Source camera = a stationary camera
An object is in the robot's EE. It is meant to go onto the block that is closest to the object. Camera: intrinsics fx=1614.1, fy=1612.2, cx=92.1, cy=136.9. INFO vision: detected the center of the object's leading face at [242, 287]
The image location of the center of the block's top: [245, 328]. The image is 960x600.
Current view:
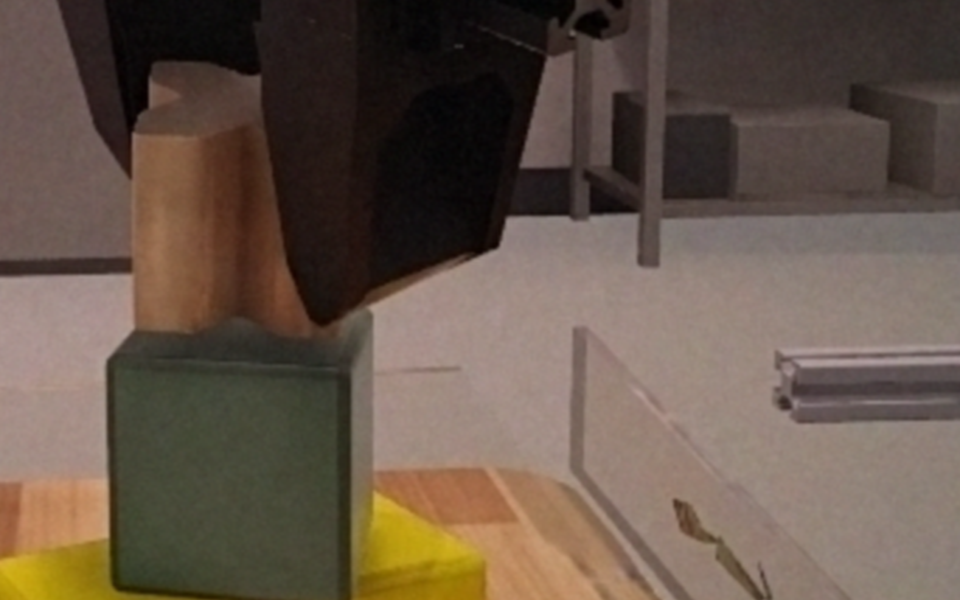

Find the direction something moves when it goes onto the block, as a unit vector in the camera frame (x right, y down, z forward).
[0.02, 0.99, 0.16]

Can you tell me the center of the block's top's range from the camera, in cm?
20.2 cm

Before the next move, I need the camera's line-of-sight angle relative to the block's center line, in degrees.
74.2

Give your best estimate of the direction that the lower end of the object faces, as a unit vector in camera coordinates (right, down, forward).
[0.02, 0.92, 0.39]

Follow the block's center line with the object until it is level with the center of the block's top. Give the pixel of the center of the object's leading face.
[243, 328]

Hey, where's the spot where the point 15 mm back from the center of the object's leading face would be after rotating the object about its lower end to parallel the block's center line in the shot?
[241, 167]

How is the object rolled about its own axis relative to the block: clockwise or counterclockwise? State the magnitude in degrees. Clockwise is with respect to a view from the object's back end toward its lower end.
6.9° counterclockwise

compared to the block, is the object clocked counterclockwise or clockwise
counterclockwise

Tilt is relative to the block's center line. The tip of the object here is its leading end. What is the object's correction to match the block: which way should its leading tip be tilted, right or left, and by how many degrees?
Right, 1.7 degrees

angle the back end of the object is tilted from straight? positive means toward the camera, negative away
+13.8°

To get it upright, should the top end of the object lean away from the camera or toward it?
away

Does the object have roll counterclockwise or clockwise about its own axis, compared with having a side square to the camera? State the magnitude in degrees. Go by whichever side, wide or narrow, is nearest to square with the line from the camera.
2.1° clockwise
